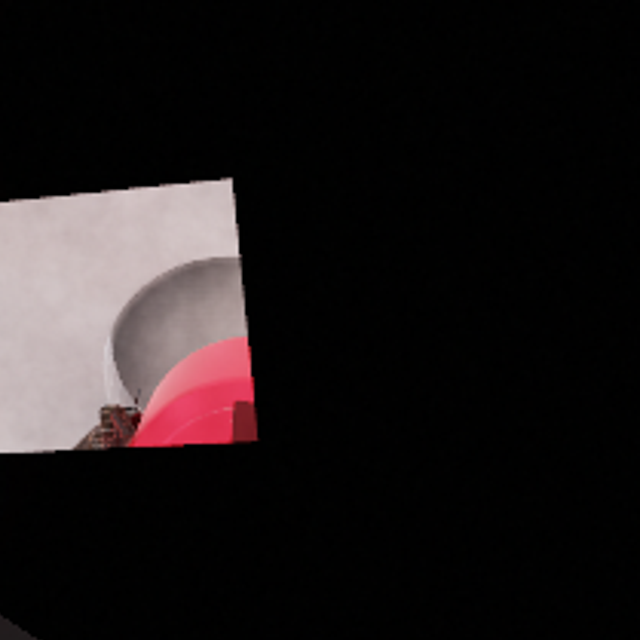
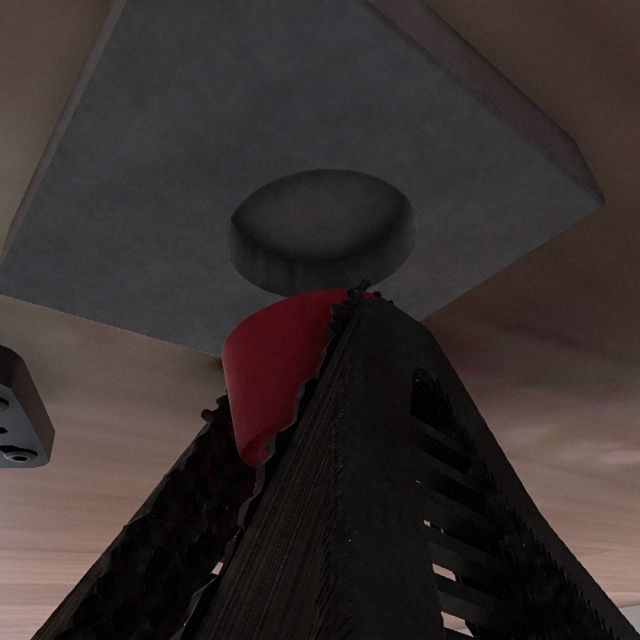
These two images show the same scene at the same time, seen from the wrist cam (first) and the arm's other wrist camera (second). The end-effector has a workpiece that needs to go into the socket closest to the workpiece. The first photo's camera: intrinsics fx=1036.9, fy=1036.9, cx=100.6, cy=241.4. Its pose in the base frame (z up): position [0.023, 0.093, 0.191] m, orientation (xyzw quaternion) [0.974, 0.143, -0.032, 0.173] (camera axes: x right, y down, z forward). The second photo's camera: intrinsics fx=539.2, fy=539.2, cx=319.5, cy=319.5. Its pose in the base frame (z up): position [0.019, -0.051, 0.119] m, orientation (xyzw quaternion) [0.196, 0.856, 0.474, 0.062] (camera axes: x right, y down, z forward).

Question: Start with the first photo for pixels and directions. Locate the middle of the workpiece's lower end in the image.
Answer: (260, 451)

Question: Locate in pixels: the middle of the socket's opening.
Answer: (228, 374)

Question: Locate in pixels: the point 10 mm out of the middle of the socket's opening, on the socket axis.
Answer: (228, 406)

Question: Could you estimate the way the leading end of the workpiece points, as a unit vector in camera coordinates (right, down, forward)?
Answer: [0.20, -0.18, 0.96]

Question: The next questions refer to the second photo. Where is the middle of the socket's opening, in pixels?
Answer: (322, 243)

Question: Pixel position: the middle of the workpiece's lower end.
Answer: (310, 339)

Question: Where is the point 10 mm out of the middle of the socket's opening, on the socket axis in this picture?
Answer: (326, 284)

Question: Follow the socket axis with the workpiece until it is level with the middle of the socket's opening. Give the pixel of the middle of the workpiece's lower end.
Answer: (303, 251)

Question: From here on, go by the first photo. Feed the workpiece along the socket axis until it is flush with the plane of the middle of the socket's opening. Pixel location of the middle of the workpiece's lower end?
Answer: (255, 381)

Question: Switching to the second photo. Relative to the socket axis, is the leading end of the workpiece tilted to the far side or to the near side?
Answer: near side

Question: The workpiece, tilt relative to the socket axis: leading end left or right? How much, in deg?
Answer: left, 9 degrees

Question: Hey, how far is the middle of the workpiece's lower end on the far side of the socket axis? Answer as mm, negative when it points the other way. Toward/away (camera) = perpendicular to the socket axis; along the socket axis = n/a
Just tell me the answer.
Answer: 1.8

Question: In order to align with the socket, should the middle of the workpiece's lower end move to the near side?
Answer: yes

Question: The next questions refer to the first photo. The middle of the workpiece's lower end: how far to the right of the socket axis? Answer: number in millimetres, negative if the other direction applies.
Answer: 4.1

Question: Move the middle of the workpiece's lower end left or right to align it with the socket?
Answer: left
